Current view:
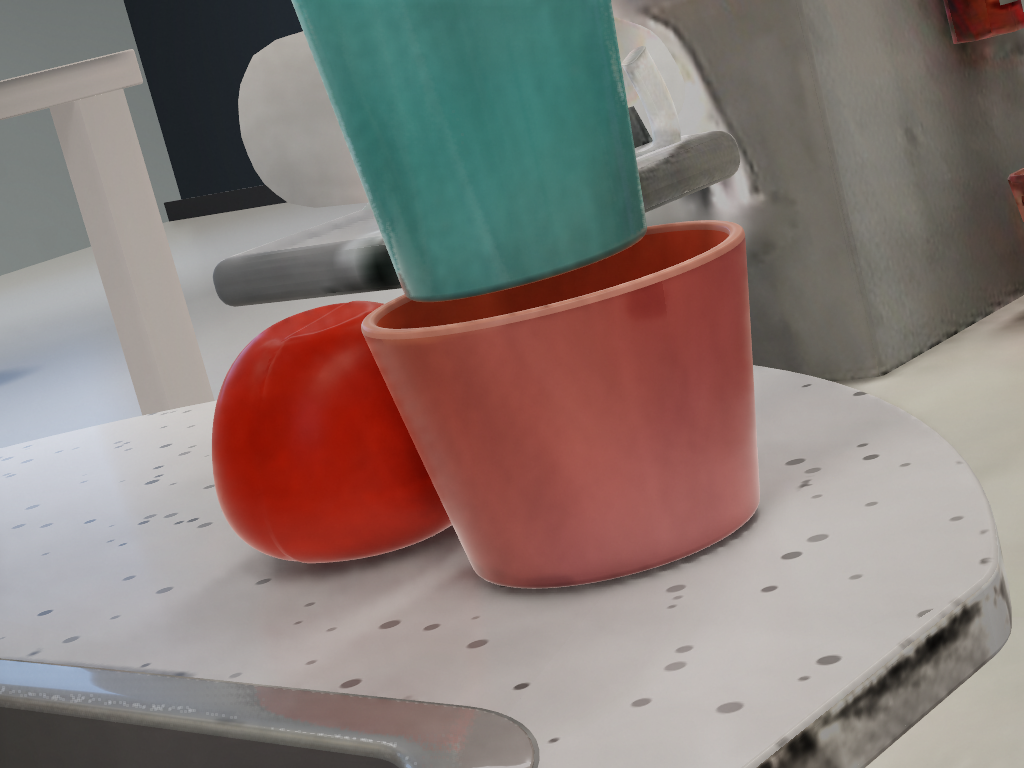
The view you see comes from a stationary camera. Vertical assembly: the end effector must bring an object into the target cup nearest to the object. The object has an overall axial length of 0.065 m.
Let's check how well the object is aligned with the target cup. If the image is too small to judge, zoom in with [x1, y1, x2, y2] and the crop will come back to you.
[200, 0, 820, 620]
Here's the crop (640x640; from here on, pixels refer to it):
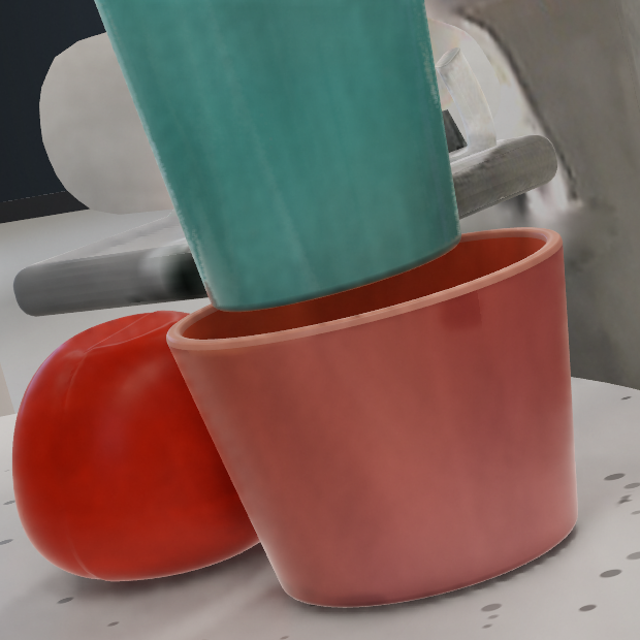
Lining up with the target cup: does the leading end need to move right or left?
right
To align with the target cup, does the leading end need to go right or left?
right
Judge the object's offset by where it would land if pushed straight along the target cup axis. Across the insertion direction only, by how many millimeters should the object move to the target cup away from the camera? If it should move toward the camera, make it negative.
+1.9 mm
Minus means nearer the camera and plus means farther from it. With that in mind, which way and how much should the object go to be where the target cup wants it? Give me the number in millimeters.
+1.9 mm
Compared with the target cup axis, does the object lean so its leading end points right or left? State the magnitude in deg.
1 degree right
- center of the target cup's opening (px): (361, 281)
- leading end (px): (337, 275)
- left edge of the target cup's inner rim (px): (178, 328)
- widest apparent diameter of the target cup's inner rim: 378 px
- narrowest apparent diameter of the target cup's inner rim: 56 px
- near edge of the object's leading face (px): (342, 294)
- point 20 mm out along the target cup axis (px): (326, 146)
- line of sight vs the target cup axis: 82 degrees
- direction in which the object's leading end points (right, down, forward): [0.26, 0.95, 0.19]
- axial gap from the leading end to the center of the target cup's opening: 2.0 mm
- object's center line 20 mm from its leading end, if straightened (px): (302, 138)
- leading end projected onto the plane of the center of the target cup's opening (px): (341, 288)
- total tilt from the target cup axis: 1 degree
